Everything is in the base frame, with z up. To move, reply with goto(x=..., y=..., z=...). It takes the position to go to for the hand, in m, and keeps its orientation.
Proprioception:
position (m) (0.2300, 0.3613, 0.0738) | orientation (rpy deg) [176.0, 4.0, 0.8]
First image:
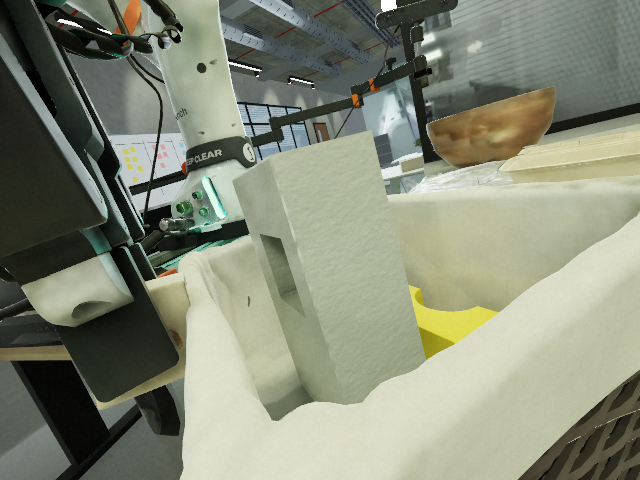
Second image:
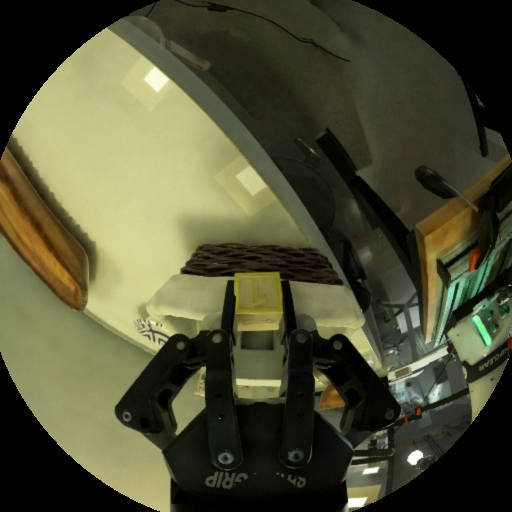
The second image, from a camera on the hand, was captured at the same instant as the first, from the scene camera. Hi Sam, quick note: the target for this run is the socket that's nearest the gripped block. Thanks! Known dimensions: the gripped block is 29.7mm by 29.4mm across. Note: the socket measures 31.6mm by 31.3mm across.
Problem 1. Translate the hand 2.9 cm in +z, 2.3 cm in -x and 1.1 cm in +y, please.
goto(x=0.2070, y=0.3723, z=0.1028)
